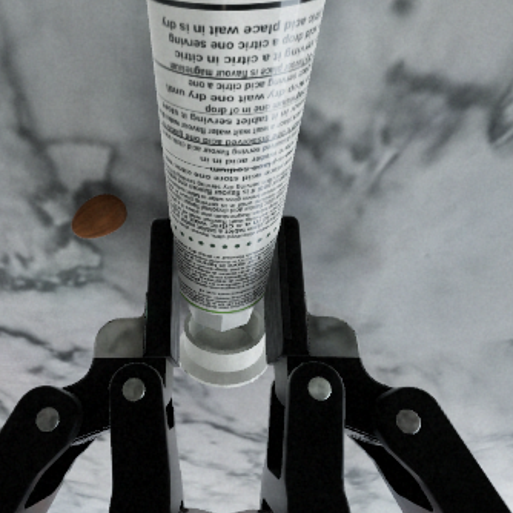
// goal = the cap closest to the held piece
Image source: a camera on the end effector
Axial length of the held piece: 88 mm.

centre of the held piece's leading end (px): (220, 303)
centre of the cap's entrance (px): (224, 324)
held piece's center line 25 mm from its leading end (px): (223, 249)
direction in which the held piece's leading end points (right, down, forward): [0.03, 0.63, 0.78]
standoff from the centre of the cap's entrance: 7.7 mm
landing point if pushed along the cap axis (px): (220, 319)
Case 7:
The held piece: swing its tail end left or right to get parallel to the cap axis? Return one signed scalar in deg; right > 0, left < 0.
-1
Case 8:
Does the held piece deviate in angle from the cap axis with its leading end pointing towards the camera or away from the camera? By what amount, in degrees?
13 degrees away
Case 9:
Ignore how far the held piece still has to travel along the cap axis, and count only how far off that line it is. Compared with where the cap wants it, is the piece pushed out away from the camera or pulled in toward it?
Pushed out
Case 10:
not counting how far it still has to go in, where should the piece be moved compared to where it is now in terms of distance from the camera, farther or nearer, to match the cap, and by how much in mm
nearer, 2.5 mm
